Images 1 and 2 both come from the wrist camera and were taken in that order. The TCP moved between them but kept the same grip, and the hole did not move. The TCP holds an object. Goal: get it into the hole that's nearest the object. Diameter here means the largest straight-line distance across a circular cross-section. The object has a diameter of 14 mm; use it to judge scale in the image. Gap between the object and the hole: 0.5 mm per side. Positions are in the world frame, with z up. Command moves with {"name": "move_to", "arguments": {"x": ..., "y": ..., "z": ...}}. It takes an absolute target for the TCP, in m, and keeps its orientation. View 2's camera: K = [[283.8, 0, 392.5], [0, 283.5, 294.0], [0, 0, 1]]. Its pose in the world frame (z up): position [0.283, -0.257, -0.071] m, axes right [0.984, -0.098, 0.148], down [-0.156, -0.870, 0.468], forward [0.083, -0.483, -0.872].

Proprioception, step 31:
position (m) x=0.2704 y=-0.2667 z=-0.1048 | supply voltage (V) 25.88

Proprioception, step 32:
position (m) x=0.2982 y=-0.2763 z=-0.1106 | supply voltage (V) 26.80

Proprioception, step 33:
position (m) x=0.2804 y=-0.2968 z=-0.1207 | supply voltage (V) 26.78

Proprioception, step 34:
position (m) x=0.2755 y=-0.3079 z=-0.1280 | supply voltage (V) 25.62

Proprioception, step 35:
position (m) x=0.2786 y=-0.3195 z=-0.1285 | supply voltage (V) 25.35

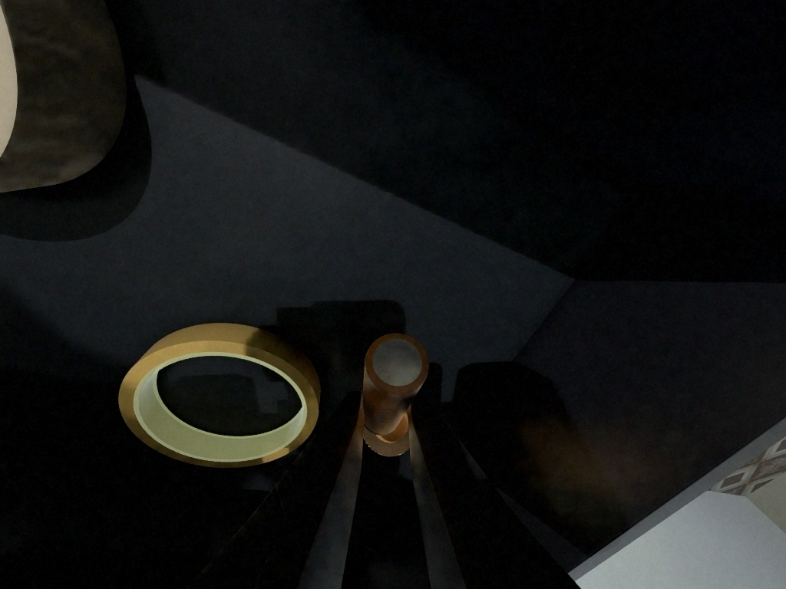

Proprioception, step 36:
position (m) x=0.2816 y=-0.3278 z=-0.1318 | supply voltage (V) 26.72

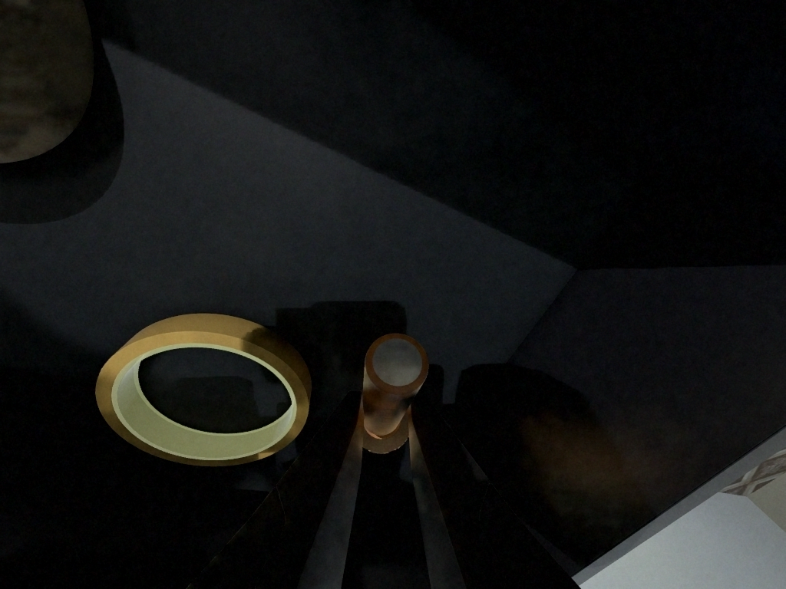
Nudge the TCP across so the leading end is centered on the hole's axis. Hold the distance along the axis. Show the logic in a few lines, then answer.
Now at x=0.2816 y=-0.3278 z=-0.1318
Move by x=-0.0002 y=-0.0001 z=0.0002
x: 0.2816 - 0.0002 = 0.2814
y: -0.3278 - 0.0001 = -0.3279
z: -0.1318 + 0.0002 = -0.1316
Answer: {"name": "move_to", "arguments": {"x": 0.2814, "y": -0.3279, "z": -0.1316}}

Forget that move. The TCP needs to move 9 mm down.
{"name": "move_to", "arguments": {"x": 0.2816, "y": -0.3278, "z": -0.1408}}
